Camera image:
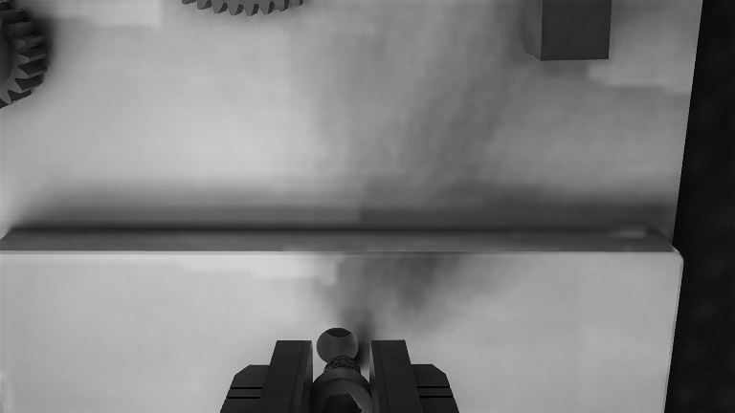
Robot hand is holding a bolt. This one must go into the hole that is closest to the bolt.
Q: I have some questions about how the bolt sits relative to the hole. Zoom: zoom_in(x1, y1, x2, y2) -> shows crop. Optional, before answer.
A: zoom_in(270, 263, 420, 413)
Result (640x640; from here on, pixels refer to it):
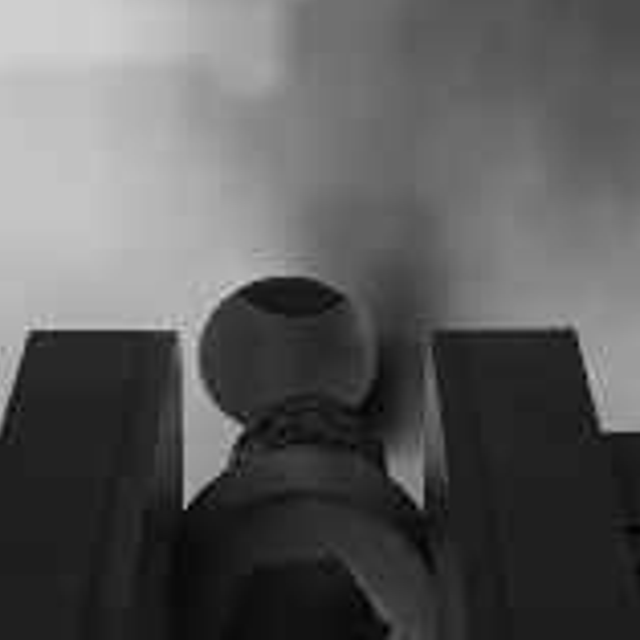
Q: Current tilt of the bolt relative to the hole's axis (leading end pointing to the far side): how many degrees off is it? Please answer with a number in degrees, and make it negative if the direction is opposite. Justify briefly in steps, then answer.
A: If it were straight, the bolt would be seen about 29° from end-on
It's seen about 14° from end-on
Its rear end leans 29 - 14 = 15° to the near side, so its leading end points to the far side
Answer: 15
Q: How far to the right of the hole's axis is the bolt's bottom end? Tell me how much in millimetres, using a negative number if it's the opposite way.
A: 1.4
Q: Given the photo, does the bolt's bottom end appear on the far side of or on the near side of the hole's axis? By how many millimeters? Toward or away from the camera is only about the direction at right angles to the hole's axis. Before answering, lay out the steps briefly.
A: Leading end at (307, 472), hole at (287, 357)
Gap along the axis ≈ 1.9 mm
Pushed straight in, it lands at (308, 454)
Its miss has a component of 95.0 px to the far side
Scale that way ≈ 17.22 px/mm
Offset = 95.0 / 17.22 = 5.5 mm
Answer: Far side, 5.5 mm
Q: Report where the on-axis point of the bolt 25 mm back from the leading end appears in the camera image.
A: (300, 614)
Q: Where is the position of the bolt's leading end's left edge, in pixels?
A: (227, 468)
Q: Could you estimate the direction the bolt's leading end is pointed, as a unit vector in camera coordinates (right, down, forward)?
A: [-0.02, -0.04, 1.00]
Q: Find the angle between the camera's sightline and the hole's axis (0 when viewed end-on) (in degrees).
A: 27°
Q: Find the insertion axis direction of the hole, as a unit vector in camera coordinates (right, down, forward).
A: [0.00, -0.30, 0.95]
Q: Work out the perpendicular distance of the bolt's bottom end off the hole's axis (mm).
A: 5.7 mm
